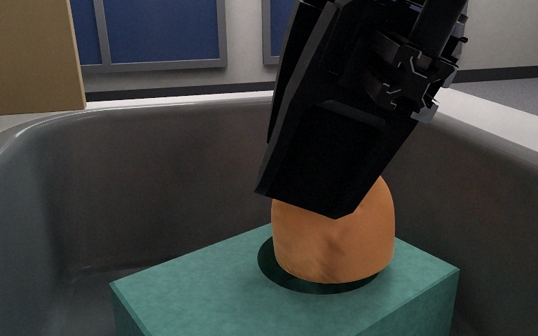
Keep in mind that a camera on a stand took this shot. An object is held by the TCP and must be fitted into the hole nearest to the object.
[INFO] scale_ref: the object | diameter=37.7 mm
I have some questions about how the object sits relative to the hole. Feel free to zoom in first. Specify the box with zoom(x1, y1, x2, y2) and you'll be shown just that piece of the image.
zoom(190, 86, 440, 336)
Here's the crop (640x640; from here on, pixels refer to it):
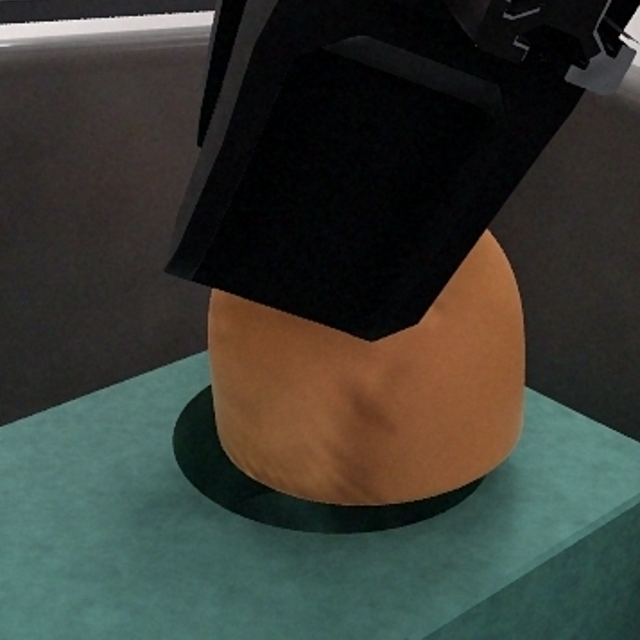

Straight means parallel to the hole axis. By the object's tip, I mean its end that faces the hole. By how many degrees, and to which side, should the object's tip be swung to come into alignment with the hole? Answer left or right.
4.1 degrees, left

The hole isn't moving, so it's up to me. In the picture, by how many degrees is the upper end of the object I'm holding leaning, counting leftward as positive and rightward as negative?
4.1°

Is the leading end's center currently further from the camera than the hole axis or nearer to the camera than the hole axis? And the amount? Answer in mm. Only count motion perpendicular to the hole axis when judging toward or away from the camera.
Nearer, 2.7 mm

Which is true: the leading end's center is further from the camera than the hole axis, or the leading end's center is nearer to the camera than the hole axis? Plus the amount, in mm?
Nearer, 2.7 mm

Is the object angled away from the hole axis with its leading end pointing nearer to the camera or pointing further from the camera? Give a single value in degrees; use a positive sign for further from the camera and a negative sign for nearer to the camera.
0.7
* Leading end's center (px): (365, 416)
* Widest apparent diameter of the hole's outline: 319 px
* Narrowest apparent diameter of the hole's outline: 174 px
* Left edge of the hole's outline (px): (171, 425)
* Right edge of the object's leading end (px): (522, 416)
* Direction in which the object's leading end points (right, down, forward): [0.09, 0.93, 0.37]
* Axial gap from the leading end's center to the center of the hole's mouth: 4.7 mm
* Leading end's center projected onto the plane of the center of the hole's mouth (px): (363, 449)
